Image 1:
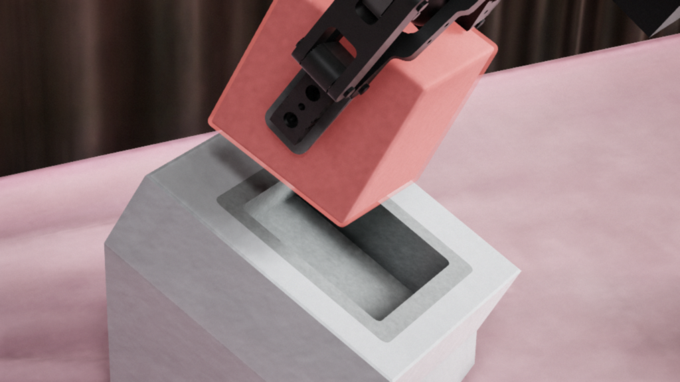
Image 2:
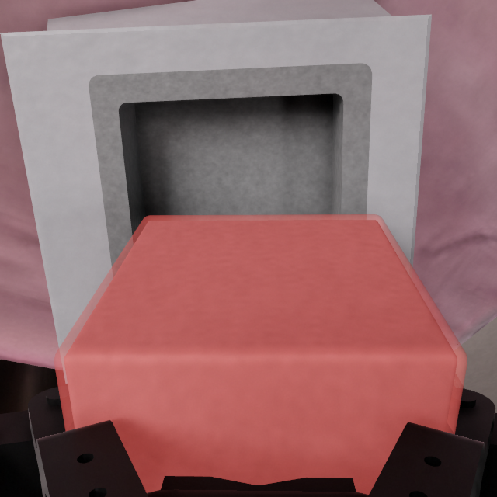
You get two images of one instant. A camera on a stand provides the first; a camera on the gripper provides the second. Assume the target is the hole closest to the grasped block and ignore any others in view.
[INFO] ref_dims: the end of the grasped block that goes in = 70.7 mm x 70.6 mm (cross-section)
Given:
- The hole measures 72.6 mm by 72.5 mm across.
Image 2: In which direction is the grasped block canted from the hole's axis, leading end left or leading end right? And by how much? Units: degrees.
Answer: 1 degree right

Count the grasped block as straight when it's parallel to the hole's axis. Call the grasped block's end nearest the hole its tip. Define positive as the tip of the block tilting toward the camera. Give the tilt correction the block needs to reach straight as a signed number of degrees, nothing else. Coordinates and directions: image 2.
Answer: -3

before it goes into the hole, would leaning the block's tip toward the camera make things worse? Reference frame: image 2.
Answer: yes

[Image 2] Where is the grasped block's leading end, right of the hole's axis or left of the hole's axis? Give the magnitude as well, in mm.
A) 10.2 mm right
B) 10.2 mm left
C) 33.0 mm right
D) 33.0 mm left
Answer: A

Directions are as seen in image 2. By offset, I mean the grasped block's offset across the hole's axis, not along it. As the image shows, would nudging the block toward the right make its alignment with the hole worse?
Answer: Yes

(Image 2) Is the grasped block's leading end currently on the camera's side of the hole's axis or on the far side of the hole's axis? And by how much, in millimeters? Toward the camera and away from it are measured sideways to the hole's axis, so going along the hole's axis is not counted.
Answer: 28.7 mm to the far side

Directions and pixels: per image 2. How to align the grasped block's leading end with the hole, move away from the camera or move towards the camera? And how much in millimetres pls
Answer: 28.7 mm towards

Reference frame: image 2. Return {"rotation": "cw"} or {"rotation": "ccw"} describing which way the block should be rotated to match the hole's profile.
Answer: {"rotation": "ccw"}

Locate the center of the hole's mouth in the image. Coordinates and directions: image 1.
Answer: (349,235)

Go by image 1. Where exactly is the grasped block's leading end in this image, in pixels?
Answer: (314,152)

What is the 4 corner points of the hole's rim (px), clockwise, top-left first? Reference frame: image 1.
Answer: (240,206), (321,154), (452,262), (378,322)

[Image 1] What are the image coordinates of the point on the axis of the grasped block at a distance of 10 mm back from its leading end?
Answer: (325,133)

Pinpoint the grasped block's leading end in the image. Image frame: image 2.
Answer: (261,318)

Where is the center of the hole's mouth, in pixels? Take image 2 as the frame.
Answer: (234,208)

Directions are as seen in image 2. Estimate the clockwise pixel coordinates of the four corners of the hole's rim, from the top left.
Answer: (115,102), (343,93), (339,301), (140,307)

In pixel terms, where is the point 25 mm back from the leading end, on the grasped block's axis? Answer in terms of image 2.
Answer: (260,365)

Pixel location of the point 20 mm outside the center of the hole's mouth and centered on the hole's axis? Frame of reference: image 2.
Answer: (231,225)

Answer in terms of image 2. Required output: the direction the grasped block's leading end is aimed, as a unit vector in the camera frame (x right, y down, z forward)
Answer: [0.03, -0.39, 0.92]

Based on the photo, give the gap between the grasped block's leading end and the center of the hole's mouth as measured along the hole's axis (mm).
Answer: 24.3

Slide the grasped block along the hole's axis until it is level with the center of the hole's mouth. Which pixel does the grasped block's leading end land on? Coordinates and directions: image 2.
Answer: (260,286)

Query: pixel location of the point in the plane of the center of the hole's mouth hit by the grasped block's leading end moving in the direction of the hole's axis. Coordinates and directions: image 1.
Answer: (285,196)
